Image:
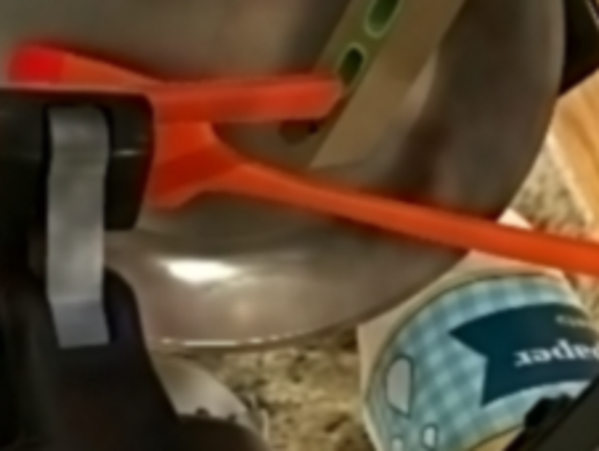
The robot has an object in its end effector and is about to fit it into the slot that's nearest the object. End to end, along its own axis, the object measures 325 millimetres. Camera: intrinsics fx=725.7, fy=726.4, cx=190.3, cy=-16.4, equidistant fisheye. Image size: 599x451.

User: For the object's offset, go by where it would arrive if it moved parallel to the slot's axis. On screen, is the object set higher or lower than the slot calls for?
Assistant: lower
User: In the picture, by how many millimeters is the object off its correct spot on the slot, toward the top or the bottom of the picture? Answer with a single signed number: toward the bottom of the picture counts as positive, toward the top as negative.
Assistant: +9.2 mm
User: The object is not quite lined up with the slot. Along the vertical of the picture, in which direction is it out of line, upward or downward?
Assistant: Downward
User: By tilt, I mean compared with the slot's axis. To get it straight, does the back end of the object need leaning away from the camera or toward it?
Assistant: Toward the camera
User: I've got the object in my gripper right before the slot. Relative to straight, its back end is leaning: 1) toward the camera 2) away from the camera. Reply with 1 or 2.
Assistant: 2
